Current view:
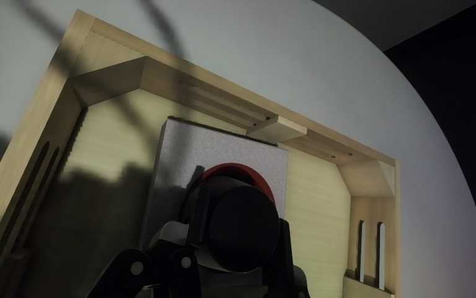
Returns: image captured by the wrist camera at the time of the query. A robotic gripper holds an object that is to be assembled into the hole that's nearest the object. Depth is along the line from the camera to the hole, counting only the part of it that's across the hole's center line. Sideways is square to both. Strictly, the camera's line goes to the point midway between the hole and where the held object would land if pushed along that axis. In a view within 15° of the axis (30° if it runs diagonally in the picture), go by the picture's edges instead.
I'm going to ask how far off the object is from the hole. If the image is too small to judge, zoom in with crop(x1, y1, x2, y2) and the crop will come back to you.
crop(130, 100, 320, 290)
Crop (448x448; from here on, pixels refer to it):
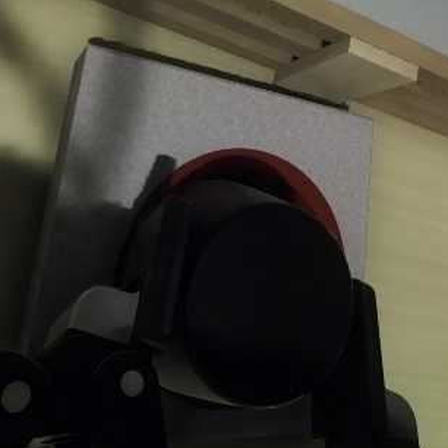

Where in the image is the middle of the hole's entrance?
(244, 273)

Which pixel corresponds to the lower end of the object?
(214, 283)

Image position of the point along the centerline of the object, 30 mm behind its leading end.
(261, 297)

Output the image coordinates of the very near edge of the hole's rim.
(146, 247)

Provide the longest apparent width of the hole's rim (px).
220 px

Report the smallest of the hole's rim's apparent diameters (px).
187 px

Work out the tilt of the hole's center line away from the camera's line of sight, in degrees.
27°

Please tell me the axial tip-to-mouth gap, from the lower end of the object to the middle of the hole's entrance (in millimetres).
1.8 mm

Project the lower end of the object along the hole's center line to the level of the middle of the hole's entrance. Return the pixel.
(212, 282)

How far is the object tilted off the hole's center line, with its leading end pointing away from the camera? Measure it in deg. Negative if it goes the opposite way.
1

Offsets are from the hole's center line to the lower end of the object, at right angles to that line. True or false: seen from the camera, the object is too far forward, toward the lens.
True

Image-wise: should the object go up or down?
Up

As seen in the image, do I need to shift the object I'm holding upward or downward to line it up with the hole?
upward
